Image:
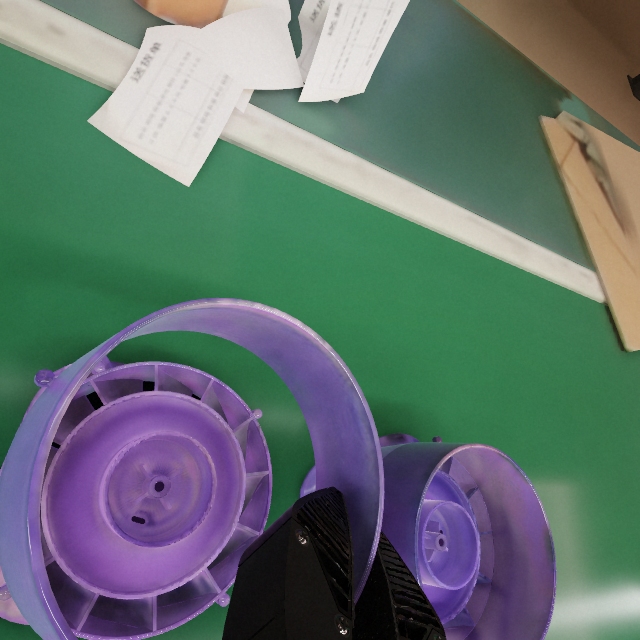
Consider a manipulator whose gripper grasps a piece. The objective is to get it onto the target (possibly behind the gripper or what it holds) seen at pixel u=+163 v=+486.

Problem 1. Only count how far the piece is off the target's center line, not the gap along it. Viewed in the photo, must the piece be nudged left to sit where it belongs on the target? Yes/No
Yes
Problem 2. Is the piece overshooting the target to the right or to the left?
right
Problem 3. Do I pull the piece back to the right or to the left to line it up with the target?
left
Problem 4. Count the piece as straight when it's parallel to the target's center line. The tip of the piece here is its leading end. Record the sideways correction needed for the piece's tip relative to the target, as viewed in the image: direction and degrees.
Right, 6°
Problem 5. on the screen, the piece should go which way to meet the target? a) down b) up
a
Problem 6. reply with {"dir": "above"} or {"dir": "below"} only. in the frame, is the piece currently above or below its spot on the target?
{"dir": "above"}
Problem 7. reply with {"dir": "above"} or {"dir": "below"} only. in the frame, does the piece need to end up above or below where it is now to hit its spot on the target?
{"dir": "below"}
